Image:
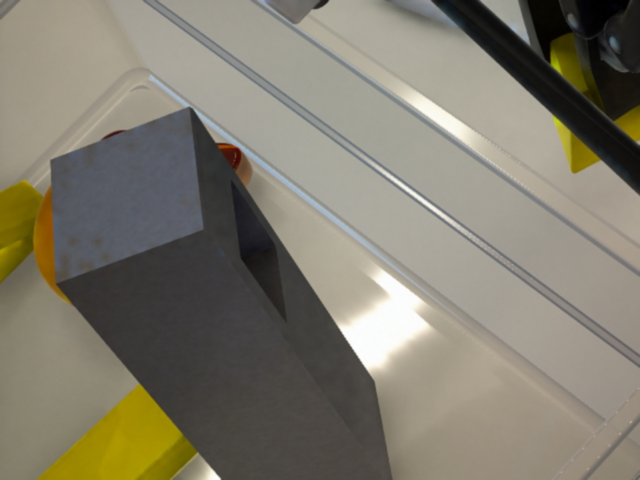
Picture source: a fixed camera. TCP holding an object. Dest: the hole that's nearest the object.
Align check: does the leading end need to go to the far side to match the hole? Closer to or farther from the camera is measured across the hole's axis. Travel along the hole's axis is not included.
no
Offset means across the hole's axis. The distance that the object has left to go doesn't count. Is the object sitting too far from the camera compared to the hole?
Yes
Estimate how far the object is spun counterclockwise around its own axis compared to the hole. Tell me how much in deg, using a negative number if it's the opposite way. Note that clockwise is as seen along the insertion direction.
-3
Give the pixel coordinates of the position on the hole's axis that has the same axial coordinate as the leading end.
[571, 138]
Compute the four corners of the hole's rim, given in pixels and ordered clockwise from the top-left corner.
[230, 177], [275, 245], [287, 325], [240, 258]
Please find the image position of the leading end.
[560, 105]
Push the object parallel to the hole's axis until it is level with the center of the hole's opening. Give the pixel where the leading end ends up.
[250, 219]
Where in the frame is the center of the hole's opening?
[258, 251]
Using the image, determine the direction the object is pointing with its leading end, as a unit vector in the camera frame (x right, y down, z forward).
[-0.98, 0.18, -0.01]
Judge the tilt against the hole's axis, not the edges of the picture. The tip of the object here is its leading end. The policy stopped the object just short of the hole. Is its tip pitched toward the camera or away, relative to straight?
Its tip is pitched toward the camera.
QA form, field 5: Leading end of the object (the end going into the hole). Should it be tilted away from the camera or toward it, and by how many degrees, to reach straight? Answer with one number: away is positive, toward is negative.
12°
